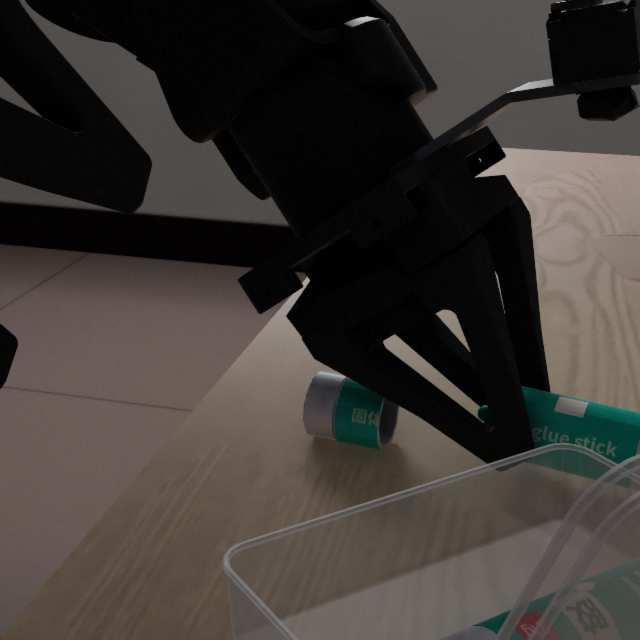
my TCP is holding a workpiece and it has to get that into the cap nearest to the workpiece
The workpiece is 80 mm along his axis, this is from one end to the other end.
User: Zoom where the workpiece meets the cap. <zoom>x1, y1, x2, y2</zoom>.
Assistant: <zoom>270, 270, 640, 640</zoom>
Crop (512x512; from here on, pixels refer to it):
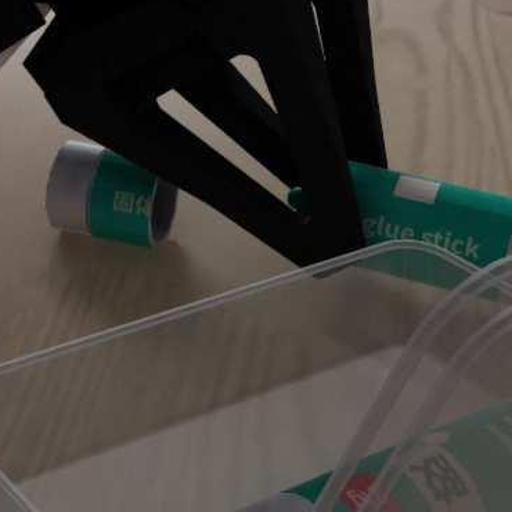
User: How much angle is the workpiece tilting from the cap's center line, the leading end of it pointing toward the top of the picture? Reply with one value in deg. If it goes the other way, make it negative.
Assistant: 3.1
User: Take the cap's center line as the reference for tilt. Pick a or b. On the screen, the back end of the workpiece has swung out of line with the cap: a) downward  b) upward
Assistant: a
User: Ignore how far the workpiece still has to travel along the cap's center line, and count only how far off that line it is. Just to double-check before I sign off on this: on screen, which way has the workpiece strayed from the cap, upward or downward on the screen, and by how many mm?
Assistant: Upward, 7.3 mm
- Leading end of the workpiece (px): (287, 196)
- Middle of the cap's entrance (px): (164, 203)
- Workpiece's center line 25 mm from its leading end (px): (385, 219)
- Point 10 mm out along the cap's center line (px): (201, 209)
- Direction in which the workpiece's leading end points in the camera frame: [-0.91, -0.19, 0.36]
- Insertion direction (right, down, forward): [-0.93, -0.14, 0.35]
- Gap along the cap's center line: 31.8 mm
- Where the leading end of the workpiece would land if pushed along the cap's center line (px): (167, 175)
